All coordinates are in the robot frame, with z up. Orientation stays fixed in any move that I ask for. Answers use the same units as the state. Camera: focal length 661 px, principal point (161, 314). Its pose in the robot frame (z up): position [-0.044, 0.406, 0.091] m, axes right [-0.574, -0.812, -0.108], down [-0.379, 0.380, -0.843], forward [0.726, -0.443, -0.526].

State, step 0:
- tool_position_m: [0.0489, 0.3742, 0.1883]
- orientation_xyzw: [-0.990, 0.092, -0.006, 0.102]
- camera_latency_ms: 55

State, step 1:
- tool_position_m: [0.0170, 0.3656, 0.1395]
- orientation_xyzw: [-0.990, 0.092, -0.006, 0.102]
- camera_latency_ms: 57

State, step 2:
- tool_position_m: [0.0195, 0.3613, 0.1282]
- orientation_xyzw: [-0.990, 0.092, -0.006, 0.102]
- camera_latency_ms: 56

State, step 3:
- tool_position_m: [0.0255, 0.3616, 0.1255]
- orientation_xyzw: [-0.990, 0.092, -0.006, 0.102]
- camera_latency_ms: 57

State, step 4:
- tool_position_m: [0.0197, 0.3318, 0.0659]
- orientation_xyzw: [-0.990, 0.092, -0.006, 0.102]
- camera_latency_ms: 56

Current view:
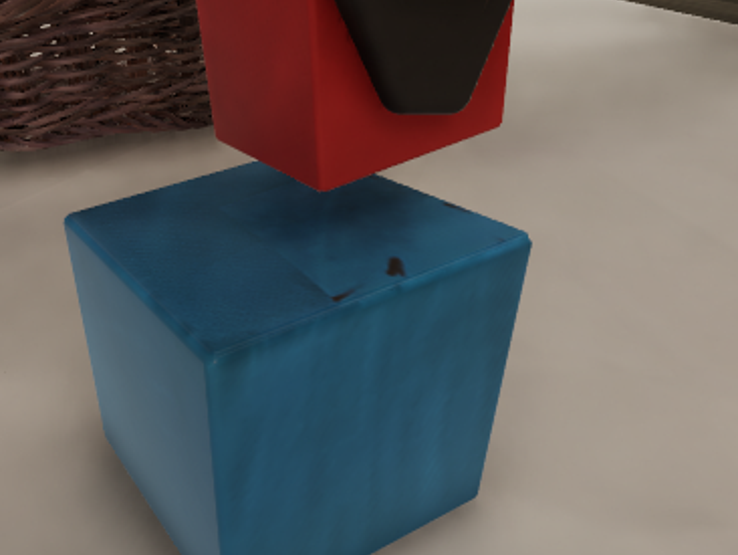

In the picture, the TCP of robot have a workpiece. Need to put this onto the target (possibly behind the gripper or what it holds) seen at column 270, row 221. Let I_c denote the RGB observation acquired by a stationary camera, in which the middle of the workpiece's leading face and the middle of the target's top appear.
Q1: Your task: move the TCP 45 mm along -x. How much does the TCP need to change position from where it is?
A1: [-0.0450, 0.0000, 0.0000]

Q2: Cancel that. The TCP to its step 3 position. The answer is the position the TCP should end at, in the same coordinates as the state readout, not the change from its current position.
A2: [0.0255, 0.3616, 0.1255]

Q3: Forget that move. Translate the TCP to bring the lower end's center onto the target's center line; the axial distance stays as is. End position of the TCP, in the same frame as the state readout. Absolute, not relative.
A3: [0.0215, 0.3457, 0.0659]
